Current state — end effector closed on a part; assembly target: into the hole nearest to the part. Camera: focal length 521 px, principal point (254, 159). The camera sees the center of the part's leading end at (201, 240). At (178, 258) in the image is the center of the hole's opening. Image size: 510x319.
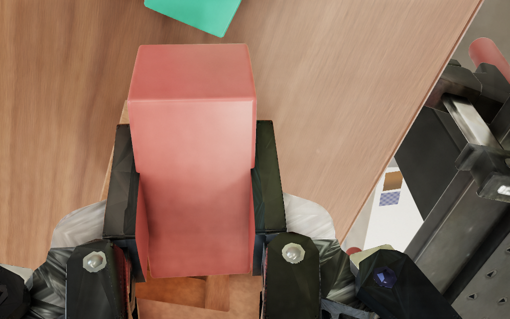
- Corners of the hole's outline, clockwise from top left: (131, 210), (227, 230), (230, 312), (116, 294)
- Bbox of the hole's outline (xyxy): [116, 210, 230, 312]
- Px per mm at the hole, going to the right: 3.2
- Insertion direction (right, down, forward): [-0.33, 0.75, 0.57]
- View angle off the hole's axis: 42°
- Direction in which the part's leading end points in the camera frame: [-0.03, 0.80, 0.60]
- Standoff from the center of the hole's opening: 7.5 mm
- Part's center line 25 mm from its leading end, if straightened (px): (225, 182)
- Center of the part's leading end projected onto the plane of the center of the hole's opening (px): (194, 256)

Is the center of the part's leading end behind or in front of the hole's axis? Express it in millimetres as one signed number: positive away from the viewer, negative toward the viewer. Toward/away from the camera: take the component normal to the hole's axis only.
3.5

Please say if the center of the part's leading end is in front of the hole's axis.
No

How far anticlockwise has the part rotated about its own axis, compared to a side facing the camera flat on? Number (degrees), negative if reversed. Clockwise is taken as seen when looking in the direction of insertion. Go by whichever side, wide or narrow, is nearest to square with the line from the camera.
-2

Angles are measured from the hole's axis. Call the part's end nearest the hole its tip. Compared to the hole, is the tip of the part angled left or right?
Right.

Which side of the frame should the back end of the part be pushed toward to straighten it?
Right

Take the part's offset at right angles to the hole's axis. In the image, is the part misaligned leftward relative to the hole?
No

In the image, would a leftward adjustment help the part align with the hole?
Yes

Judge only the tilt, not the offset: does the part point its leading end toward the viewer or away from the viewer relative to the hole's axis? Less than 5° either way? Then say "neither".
neither

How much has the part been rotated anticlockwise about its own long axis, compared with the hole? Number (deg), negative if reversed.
1
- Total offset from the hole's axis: 5.8 mm
